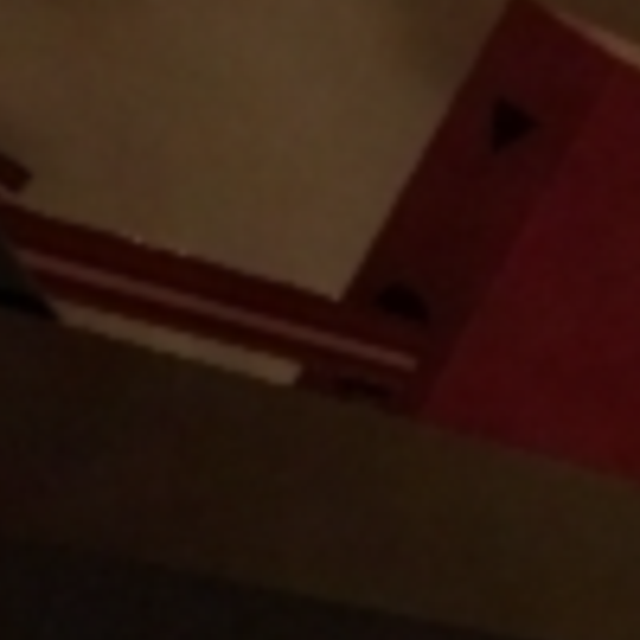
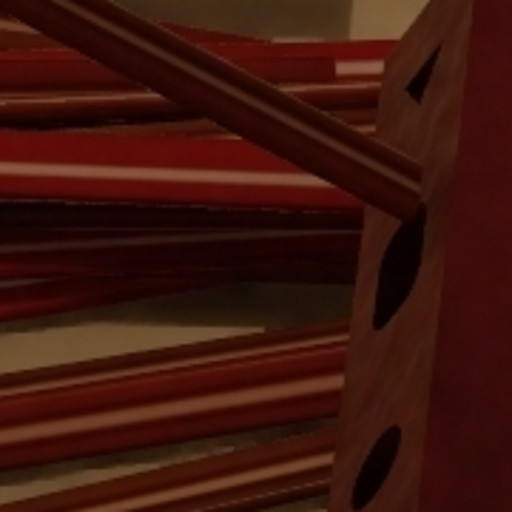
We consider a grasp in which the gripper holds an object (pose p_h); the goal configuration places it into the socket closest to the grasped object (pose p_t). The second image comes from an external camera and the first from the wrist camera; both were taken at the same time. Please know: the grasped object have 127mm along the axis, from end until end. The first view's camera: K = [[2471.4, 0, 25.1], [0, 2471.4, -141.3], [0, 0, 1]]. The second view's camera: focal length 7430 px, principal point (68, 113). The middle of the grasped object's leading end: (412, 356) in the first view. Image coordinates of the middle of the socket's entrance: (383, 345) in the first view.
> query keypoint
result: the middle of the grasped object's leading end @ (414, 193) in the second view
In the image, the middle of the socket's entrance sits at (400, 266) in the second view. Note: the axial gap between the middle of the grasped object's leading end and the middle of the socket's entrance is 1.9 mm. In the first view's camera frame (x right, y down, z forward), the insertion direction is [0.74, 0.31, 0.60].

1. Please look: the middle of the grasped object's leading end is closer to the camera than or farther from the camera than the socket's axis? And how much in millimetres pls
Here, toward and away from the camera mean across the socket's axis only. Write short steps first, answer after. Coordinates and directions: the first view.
The first view: leading end at (412, 356), socket at (383, 345)
The second view: leading end at (414, 193), socket at (400, 266)
Let g be the gap along the axis, d the offset away from the first view's camera, and s the offset downward in the first view
s ≈ 0.3 mm
In the first view it looks -2.6 mm out along the axis: 0.66 g + 0.75 d = -2.6
In the second view it looks 1.4 mm out along the axis: 0.96 g + 0.07 d - 0.26 s = 1.4
Solving: g = 1.9 mm, d = -5.2 mm
=> closer, 5.2 mm

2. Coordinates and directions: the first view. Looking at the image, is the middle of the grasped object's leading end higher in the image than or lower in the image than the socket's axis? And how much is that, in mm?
lower, 0.3 mm
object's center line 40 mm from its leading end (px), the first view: (62, 260)
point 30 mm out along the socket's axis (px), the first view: (134, 272)
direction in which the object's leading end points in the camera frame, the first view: [0.74, 0.30, 0.61]
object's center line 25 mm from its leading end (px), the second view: (99, 29)
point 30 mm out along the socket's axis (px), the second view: (22, 69)
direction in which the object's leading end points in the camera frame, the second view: [0.86, 0.45, 0.23]
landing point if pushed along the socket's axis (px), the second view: (438, 206)
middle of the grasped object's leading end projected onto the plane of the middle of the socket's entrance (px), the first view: (427, 361)

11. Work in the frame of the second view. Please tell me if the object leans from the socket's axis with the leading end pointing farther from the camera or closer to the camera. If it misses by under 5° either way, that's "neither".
neither
